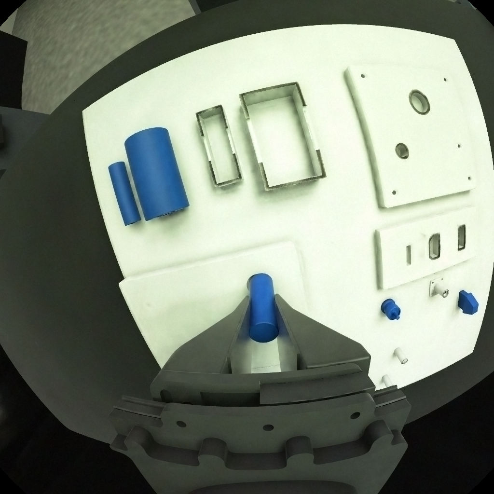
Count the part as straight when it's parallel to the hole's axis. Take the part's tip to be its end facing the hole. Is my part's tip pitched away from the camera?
No.

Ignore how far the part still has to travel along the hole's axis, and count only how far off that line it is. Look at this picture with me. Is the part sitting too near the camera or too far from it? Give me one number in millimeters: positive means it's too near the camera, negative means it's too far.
+4.3 mm

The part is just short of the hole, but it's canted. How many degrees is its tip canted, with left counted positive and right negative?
+4°

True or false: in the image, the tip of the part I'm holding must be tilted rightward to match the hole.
True

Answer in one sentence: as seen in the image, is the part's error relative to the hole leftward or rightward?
Its error is rightward.

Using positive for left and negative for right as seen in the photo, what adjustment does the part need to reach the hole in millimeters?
+1.7 mm
